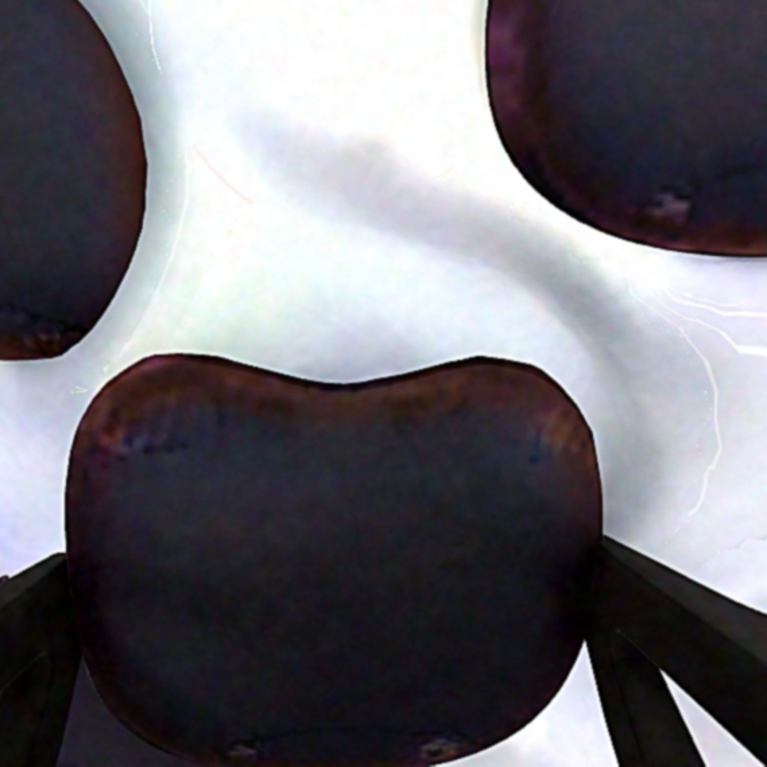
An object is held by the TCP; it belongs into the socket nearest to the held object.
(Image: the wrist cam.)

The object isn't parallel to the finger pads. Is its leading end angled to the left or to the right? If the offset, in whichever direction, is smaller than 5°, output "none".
none

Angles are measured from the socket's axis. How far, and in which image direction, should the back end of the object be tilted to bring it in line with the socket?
10° to the left

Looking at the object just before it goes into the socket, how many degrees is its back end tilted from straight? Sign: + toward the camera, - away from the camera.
+5°

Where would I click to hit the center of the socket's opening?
(430, 474)

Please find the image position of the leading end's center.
(333, 570)

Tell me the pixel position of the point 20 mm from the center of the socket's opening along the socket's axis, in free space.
(420, 551)

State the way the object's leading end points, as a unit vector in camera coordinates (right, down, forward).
[-0.05, -0.40, 0.92]

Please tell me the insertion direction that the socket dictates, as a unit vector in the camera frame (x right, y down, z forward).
[0.13, -0.45, 0.89]

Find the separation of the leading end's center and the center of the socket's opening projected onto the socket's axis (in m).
0.026 m

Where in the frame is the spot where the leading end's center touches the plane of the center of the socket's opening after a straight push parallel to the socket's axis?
(360, 466)

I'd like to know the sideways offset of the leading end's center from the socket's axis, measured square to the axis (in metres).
0.013 m
